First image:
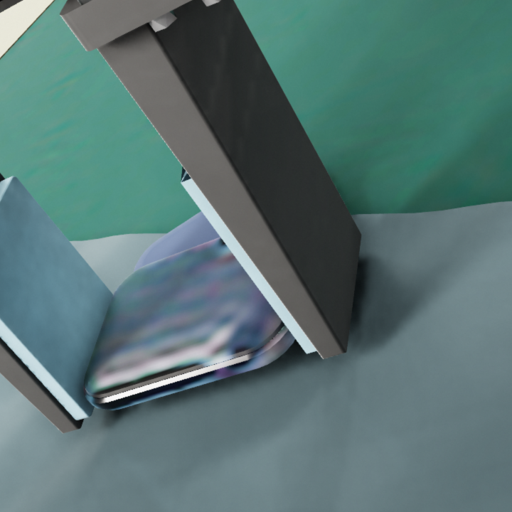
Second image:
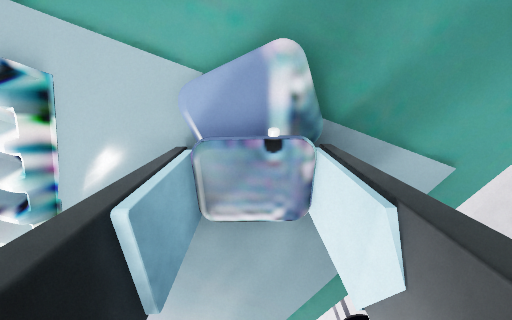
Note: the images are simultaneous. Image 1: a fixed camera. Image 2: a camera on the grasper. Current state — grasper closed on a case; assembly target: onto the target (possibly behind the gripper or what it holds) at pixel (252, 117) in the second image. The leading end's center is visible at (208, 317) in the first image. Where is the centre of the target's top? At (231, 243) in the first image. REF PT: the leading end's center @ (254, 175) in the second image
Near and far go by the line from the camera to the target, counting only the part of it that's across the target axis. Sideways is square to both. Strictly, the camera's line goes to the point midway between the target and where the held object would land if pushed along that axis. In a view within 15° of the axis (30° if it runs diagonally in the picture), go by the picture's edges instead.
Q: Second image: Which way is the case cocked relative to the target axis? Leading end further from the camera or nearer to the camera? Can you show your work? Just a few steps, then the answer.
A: Leading end at (254, 175)
10 mm back along its center line: (254, 187)
If it were straight, that would be at (254, 188)
The difference has a component of 0.8 px nearer to the camera
At about 2.49 px/mm, that's 0.8 / 2.49 = 0.3 mm
Its rear end leans asin(0.3 / 10) = 2° that way, so its leading end points further from the camera
=> Further
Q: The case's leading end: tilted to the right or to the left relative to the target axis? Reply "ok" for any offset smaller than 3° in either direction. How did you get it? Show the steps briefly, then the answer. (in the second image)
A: Leading end at (254, 175)
10 mm back along its center line: (254, 187)
If it were straight, that would be at (254, 188)
The difference has a component of 0.2 px to the left
At about 2.91 px/mm, that's 0.2 / 2.91 = 0.1 mm
Its rear end leans asin(0.1 / 10) = 1° that way, so its leading end points to the right
=> ok
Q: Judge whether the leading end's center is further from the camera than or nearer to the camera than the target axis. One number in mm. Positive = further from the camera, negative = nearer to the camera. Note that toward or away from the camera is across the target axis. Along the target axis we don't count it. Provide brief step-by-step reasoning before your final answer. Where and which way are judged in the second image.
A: The second image: leading end at (254, 175), target at (252, 117)
The first image: leading end at (208, 317), target at (231, 243)
Let g be the gap along the axis, d the offset away from the second image's camera, and s the offset to the right in the second image
s ≈ 0.2 mm
In the second image it looks 22.2 mm out along the axis: 0.17 g + 0.99 d - 0.01 s = 22.2
In the first image it looks -8.1 mm out along the axis: 0.85 g - 0.44 d - 0.28 s = -8.1
Solving: g = 2.0 mm, d = 22.1 mm
=> 22.1
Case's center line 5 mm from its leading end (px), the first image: (193, 299)
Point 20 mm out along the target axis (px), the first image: (175, 173)
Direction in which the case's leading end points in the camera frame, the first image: [0.56, 0.70, 0.45]
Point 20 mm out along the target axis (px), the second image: (253, 130)
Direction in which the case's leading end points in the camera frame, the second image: [-0.01, -0.36, 0.93]
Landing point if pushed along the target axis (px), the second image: (254, 172)
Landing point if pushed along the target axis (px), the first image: (214, 324)
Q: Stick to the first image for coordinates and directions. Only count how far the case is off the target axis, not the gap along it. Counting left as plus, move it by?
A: -12.3 mm
